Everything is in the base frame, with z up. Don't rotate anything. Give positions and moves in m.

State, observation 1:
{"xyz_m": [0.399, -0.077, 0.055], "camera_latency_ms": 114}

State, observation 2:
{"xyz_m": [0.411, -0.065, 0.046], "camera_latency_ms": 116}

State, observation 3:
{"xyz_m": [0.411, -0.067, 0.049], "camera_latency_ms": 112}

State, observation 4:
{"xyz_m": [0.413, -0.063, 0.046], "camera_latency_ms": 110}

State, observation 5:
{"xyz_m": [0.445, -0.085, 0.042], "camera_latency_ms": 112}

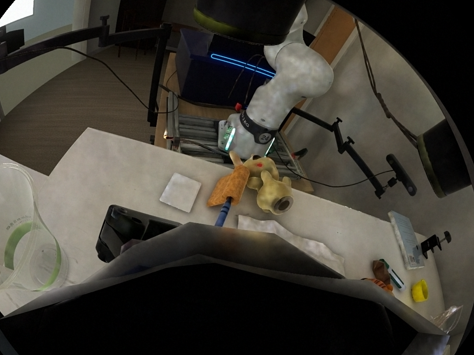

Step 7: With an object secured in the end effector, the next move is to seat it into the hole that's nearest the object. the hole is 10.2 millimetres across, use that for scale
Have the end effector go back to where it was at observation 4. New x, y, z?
[0.413, -0.063, 0.046]

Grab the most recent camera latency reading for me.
112 ms

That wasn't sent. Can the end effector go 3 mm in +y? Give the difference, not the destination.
[0.000, 0.003, 0.000]
